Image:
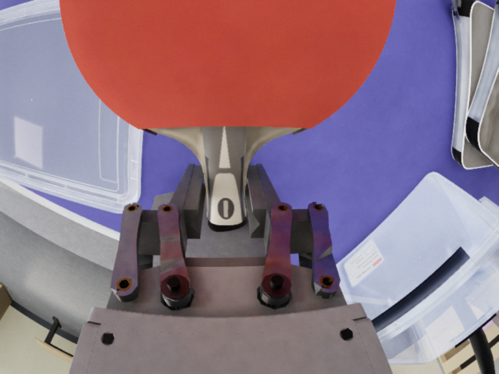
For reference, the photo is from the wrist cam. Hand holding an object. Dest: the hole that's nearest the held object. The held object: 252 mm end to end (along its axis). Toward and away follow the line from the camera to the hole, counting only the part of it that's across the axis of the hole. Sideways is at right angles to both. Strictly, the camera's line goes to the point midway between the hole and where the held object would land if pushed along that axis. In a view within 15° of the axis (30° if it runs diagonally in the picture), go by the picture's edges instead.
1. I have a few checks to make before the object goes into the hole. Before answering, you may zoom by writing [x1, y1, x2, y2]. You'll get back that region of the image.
[130, 90, 280, 240]
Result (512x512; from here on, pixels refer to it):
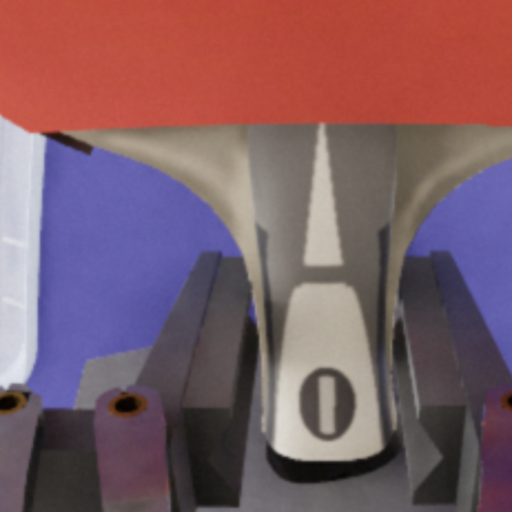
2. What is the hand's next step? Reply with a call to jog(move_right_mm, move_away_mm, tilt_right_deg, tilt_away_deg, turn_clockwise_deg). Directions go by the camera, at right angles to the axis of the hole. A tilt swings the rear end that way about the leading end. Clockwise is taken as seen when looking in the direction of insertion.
jog(0.1, 0.0, -12, 12, 0)
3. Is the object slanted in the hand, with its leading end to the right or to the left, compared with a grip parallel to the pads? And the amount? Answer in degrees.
right, 1°
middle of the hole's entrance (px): [336, 437]
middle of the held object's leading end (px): [328, 422]
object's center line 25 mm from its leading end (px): [327, 366]
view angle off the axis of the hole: 41°
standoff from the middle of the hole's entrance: 6 mm
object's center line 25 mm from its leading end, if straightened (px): [299, 358]
